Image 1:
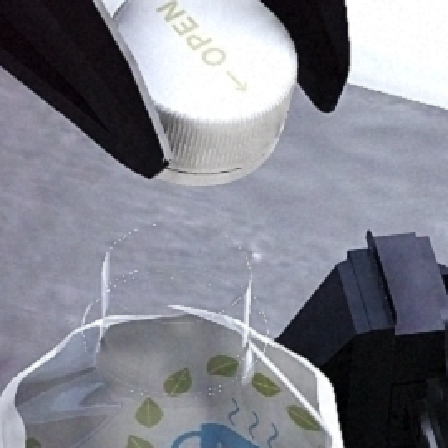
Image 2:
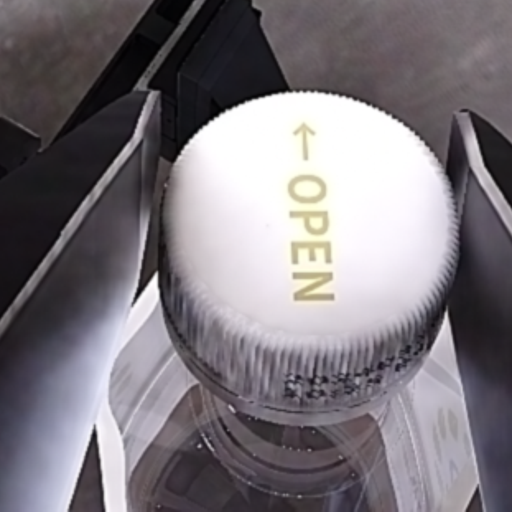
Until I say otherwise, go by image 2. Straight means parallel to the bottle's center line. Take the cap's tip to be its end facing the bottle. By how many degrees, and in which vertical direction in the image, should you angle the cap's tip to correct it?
14° up
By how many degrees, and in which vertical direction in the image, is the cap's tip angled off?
14° down
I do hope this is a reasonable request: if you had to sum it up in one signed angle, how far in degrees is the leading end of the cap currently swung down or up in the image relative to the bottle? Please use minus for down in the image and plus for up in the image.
-14°
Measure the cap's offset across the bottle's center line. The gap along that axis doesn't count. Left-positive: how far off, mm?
2 mm
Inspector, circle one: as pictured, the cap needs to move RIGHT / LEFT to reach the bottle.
Right
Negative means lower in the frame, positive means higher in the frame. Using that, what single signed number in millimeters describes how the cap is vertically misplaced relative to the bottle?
-1 mm
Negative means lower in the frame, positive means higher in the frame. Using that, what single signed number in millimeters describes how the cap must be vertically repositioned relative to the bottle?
+1 mm
